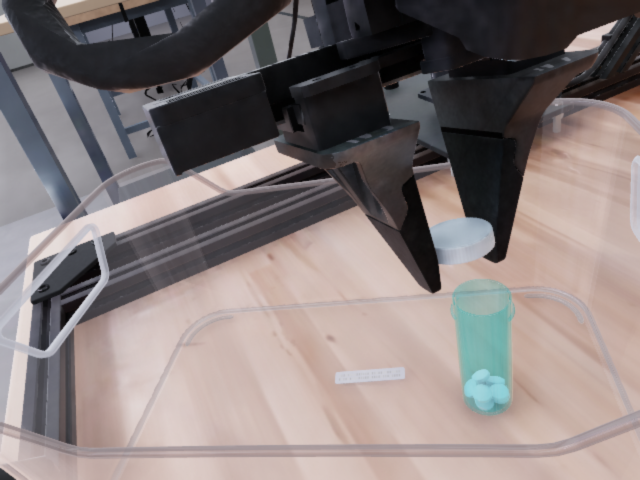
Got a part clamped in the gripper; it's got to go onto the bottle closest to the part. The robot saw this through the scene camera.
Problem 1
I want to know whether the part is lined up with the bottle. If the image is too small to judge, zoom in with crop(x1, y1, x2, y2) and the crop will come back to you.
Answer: crop(370, 200, 540, 370)
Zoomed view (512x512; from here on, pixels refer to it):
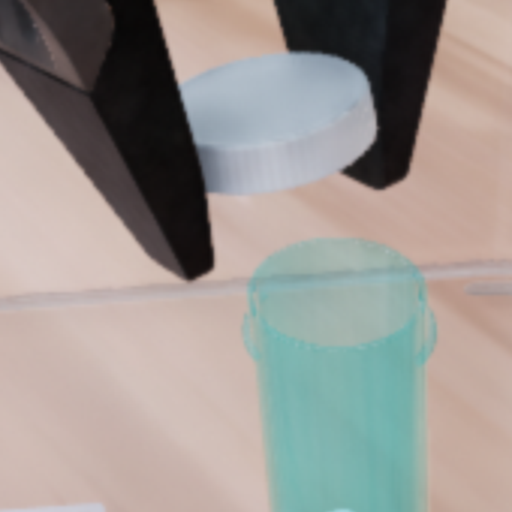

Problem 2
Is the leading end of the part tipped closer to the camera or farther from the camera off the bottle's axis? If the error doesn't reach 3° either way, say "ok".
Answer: closer

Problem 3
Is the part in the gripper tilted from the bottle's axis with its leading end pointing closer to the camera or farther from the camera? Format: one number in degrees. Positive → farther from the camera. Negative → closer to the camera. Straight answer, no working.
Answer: -9

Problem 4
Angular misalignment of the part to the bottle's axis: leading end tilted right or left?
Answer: right

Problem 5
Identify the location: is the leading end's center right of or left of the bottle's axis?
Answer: left

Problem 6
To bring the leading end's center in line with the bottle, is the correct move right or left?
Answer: right

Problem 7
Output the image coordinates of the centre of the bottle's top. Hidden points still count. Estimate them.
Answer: (335, 290)

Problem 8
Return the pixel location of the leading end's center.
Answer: (267, 143)

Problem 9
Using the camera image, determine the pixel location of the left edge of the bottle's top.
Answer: (245, 293)

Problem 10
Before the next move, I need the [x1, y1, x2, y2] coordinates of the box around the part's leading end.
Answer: [162, 95, 377, 196]

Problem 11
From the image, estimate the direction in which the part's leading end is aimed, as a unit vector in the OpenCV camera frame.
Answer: [0.28, 0.88, 0.38]

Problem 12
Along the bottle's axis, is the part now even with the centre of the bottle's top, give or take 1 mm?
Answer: no

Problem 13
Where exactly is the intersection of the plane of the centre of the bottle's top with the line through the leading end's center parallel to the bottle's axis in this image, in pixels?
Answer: (279, 285)

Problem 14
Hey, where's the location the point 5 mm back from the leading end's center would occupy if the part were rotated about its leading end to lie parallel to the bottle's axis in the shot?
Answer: (264, 111)
